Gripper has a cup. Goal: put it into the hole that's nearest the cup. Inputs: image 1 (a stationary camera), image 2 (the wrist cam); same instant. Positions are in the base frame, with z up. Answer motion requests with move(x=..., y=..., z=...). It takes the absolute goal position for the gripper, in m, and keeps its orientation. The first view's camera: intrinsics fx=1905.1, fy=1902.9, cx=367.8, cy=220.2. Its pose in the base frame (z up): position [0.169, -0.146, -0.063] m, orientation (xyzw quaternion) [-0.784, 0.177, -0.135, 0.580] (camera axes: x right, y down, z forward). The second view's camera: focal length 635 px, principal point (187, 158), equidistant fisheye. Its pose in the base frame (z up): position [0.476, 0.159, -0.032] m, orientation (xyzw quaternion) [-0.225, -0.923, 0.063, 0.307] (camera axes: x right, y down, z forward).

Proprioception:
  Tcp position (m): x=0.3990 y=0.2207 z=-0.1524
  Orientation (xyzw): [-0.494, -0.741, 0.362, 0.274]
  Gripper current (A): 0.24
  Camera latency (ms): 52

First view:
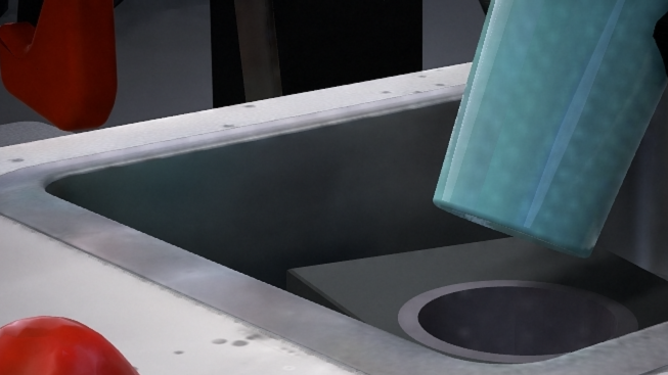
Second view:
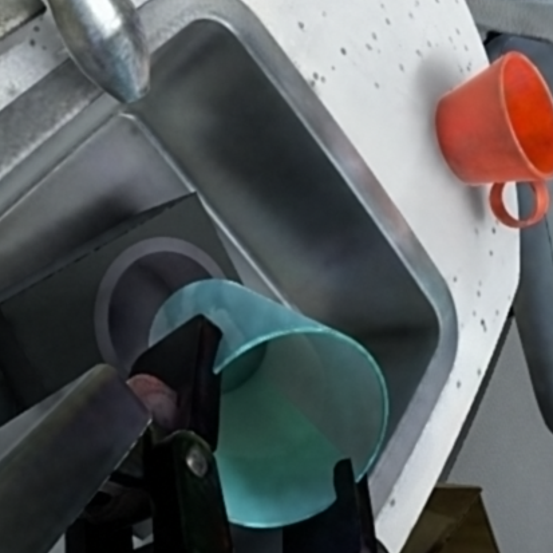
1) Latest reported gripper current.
0.24 A

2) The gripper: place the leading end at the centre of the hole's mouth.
move(x=0.3977, y=0.2138, z=-0.1712)
